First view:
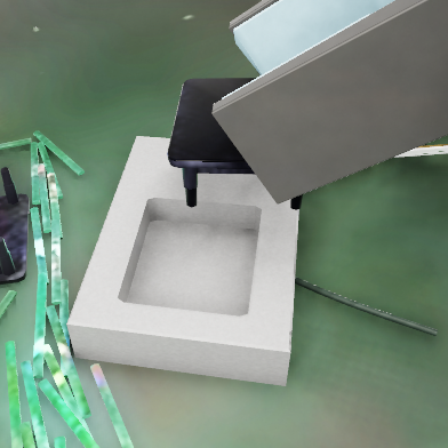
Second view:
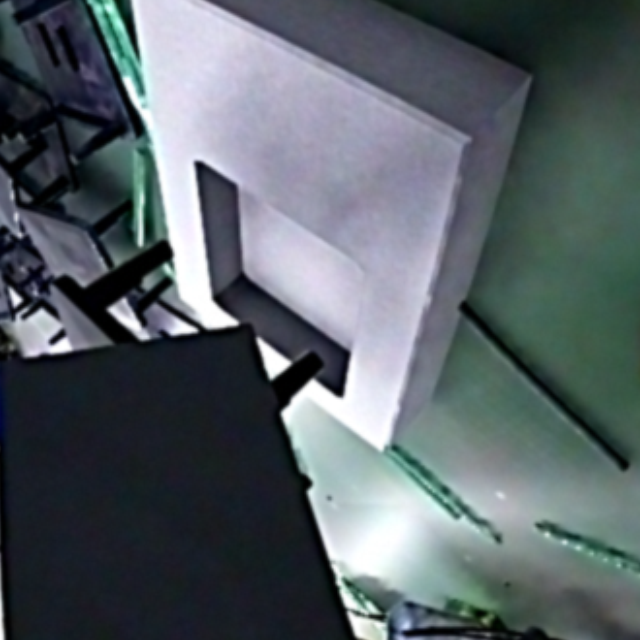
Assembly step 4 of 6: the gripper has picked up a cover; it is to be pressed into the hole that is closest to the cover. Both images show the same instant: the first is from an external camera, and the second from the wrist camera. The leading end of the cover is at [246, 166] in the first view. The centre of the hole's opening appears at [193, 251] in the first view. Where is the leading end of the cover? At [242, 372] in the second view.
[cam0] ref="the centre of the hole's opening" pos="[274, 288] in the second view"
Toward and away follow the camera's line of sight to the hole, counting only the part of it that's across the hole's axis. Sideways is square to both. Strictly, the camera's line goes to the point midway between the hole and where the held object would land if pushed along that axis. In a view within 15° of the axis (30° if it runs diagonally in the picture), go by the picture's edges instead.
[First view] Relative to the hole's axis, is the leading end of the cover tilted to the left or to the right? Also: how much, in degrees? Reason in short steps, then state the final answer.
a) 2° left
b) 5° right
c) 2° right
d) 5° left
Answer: Leading end at [246, 166]
10 mm back along its center line: [246, 138]
If it were straight, that would be at [247, 139]
The difference has a component of 1.1 px to the left
At about 3.53 px/mm, that's 1.1 / 3.53 = 0.3 mm
Its back end leans asin(0.3 / 10) = 2° that way, so its leading end points to the right
So: c

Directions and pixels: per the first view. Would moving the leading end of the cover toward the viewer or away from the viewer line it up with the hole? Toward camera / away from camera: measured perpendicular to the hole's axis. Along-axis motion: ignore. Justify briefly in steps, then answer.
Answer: The first view: leading end at [246, 166], hole at [193, 251]
The second view: leading end at [242, 372], hole at [274, 288]
Let g be the gap along the axis, d the offset away from the first view's camera, and s the offset to the right in the first view
s ≈ 15.6 mm
In the first view it looks 24.4 mm out along the axis: 0.69 g + 0.72 d - 0.04 s = 24.4
In the second view it looks 12.4 mm out along the axis: 0.9 g - 0.36 d - 0.23 s = 12.4
Solving: g = 22.9 mm, d = 12.8 mm
So: toward

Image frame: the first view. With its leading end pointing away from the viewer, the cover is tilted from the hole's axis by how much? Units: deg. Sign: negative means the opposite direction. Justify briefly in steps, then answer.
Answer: If it were straight, the cover would be seen about 52° from end-on
It's seen about 54° from end-on
Its back end leans 54 - 52 = 2° away from the viewer, so its leading end points toward the viewer
So: -2

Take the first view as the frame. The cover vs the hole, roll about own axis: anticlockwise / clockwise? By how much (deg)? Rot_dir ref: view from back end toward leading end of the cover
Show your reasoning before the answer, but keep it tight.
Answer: Across its leading end, its midline runs from [193, 166] to [300, 167]
Matched to the hole, that would run from [193, 164] to [300, 169]
So it's rolled about 3° anticlockwise
So: 3° anticlockwise

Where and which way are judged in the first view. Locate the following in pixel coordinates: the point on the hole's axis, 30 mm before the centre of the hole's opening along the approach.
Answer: [191, 175]

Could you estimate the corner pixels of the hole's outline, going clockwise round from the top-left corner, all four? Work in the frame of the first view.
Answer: [148, 196], [262, 206], [248, 317], [115, 301]

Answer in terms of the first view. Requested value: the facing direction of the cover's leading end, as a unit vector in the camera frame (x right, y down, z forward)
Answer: [0.09, 0.75, 0.65]

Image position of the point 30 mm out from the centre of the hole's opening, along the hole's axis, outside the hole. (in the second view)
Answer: [159, 391]

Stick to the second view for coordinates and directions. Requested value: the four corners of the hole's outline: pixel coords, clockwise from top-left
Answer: [193, 155], [364, 267], [344, 402], [211, 302]

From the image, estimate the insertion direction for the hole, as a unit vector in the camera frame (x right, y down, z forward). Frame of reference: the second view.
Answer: [0.68, -0.54, 0.50]

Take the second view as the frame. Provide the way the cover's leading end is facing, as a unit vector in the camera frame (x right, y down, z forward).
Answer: [0.70, -0.49, 0.51]

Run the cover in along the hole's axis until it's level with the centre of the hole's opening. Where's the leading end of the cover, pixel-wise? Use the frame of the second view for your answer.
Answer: [335, 283]

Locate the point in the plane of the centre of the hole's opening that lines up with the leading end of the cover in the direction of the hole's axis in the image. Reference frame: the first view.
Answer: [243, 223]

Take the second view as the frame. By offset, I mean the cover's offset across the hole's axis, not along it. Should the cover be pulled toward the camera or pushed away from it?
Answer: pushed

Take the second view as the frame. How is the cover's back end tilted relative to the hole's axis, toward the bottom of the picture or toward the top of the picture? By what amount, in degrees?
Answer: 3° up

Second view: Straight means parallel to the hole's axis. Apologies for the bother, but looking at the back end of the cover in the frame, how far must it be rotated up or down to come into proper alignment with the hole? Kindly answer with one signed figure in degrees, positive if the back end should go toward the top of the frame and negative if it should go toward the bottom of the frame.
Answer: -3°
